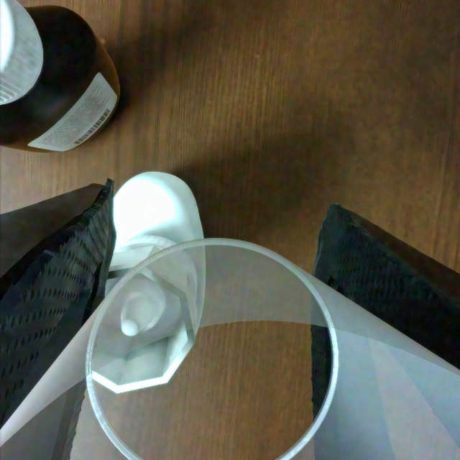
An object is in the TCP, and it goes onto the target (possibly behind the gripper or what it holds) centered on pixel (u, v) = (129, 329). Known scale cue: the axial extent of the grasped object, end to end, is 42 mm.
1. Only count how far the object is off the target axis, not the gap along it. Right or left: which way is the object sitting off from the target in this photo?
right
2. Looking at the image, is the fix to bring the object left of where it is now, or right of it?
The fix is to bring it left.
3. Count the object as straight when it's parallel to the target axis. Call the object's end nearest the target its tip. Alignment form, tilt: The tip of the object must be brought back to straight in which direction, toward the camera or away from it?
The tip must be brought back 3° toward the camera.
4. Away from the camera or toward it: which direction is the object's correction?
Away from the camera.
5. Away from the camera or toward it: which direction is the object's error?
Toward the camera.
